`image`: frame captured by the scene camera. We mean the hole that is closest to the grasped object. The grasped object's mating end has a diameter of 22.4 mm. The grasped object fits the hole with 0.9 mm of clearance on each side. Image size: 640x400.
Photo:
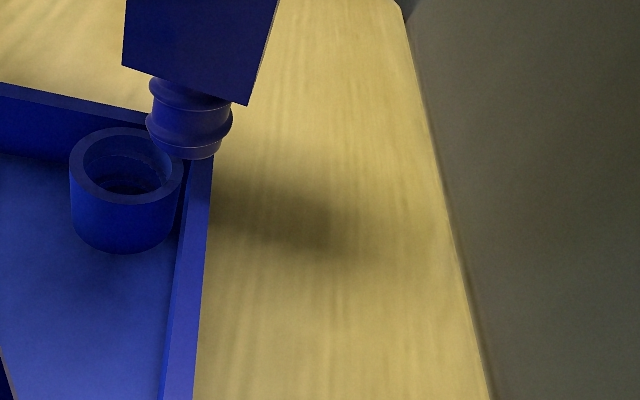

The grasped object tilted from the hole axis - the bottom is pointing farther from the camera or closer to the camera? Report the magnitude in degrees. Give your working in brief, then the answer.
If it were straight, the grasped object would be seen about 48° from end-on
It's seen about 54° from end-on
Its tail end leans 54 - 48 = 6° farther from the camera, so its bottom points closer to the camera
Answer: 6° closer
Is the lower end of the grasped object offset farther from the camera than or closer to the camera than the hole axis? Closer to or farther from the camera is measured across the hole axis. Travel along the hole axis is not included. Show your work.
Bottom at (185, 138), hole at (129, 163)
Gap along the axis ≈ 13.1 mm
Pushed straight in, it lands at (179, 168)
Its miss has a component of 2.1 px farther from the camera
Scale that way ≈ 2.38 px/mm
Offset = 2.1 / 2.38 = 0.9 mm
Answer: Farther
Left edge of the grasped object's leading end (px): (148, 131)
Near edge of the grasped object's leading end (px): (183, 160)
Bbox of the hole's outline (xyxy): [83, 134, 172, 195]
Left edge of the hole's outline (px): (83, 156)
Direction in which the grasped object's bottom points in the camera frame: [-0.34, 0.71, 0.61]
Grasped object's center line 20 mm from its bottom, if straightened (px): (196, 82)
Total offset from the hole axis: 14.5 mm
